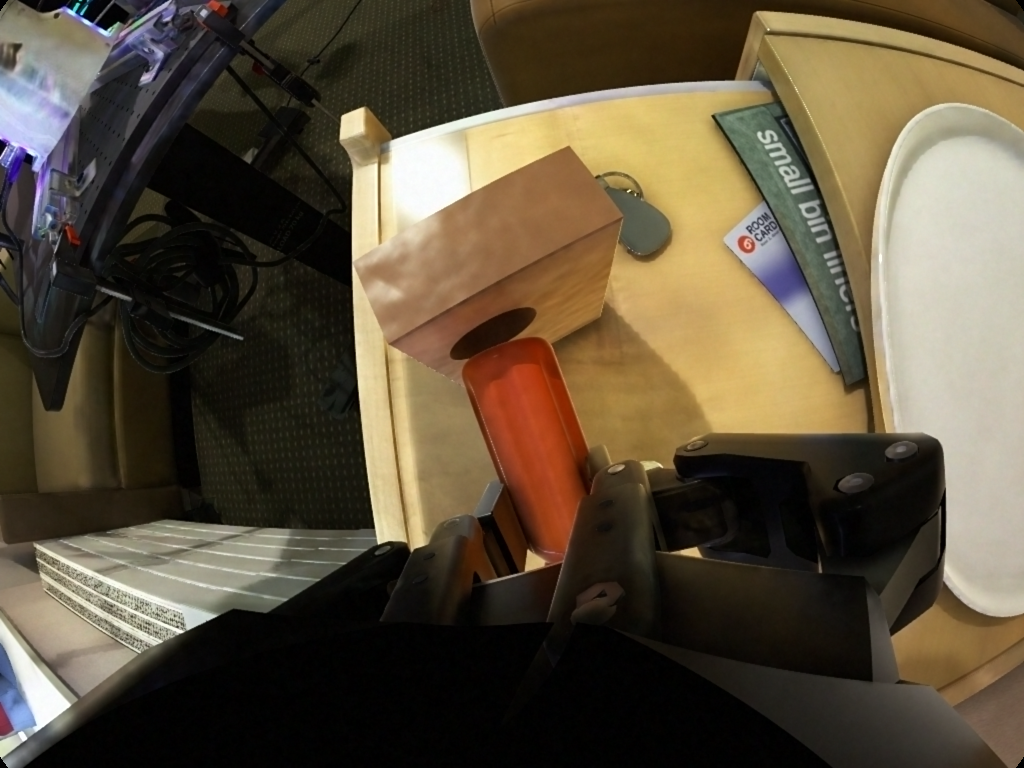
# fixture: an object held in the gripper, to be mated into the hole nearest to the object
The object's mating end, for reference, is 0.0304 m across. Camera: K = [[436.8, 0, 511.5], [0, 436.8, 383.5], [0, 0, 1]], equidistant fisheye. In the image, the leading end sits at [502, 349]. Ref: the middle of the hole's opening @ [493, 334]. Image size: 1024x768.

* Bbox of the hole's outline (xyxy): [449, 307, 536, 359]

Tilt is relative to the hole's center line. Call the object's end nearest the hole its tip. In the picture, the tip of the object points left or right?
right
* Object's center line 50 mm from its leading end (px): [554, 496]
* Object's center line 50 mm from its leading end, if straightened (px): [577, 488]
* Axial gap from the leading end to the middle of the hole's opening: 6.7 mm
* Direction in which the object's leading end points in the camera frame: [-0.33, -0.94, 0.08]

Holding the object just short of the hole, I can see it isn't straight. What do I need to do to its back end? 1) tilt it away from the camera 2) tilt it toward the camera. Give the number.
2

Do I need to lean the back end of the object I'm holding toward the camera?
Yes.
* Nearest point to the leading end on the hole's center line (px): [503, 351]
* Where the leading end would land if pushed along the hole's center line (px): [492, 332]

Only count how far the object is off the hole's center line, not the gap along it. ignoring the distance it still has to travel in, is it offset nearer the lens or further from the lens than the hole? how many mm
nearer the lens, 3.2 mm

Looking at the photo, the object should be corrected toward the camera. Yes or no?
No
